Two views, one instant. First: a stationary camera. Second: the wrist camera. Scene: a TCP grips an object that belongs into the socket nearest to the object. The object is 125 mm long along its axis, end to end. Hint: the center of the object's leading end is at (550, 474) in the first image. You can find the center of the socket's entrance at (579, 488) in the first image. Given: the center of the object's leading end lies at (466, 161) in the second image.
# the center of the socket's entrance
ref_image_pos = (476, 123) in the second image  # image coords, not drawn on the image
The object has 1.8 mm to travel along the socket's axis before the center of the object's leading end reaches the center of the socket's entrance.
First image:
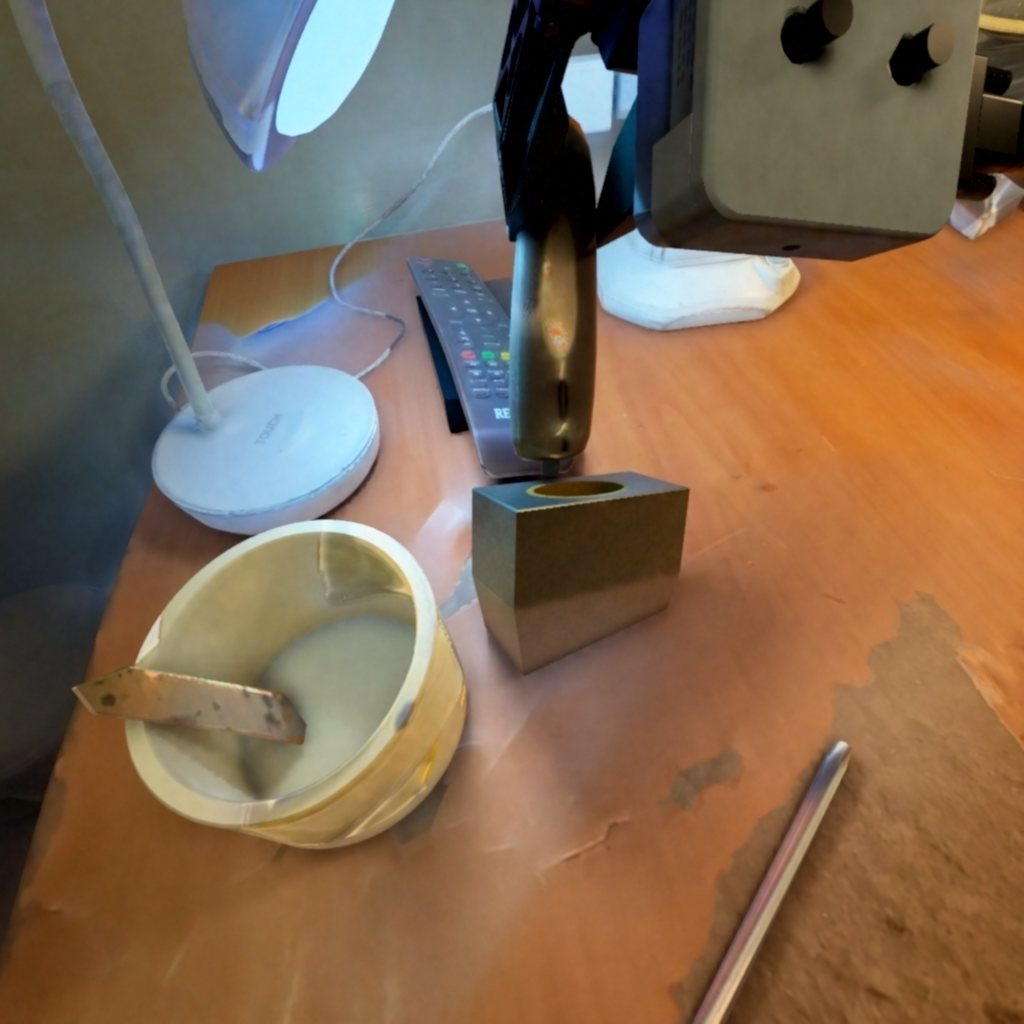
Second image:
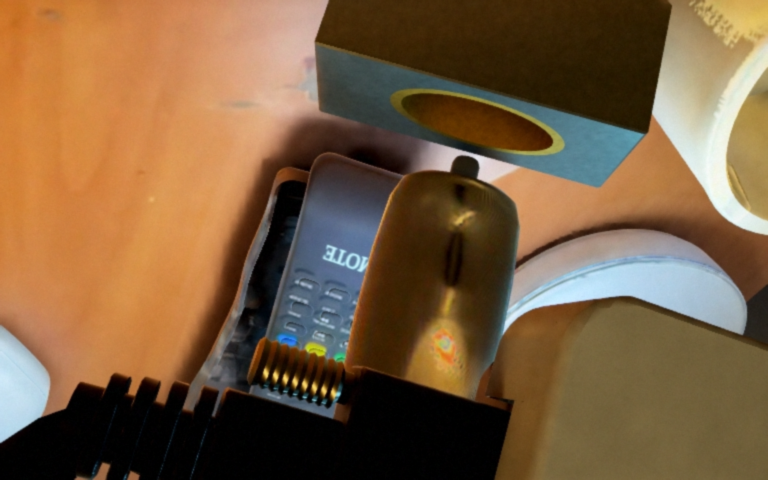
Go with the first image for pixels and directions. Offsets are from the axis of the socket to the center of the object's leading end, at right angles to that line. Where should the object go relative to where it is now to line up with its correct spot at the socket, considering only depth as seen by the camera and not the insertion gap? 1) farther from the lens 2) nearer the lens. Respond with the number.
2
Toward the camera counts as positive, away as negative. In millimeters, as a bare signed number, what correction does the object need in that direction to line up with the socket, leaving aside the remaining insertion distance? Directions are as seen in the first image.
15
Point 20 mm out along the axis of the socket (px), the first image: (582, 435)
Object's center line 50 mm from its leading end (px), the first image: (554, 345)
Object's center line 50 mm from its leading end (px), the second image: (425, 339)
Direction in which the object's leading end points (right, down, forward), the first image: [-0.01, 0.95, 0.31]
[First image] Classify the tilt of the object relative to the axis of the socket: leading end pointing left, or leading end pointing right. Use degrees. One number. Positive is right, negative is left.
+0.8
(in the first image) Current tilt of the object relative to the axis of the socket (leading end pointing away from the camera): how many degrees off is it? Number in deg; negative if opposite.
+1.5
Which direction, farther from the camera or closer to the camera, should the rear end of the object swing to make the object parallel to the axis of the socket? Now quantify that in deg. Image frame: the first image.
Farther, 1.5 degrees
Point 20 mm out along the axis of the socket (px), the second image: (457, 196)
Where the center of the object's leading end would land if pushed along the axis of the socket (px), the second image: (468, 155)
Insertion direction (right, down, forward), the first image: [-0.02, 0.96, 0.28]
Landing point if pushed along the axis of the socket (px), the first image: (550, 478)
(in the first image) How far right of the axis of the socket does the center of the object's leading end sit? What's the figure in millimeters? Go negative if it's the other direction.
-12
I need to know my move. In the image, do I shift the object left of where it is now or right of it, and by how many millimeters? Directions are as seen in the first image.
Right of it, 12 mm
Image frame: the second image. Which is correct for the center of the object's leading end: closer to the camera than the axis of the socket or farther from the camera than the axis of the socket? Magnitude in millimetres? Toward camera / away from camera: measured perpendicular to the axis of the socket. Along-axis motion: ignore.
Farther, 19 mm
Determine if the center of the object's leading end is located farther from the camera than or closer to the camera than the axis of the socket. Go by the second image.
Farther
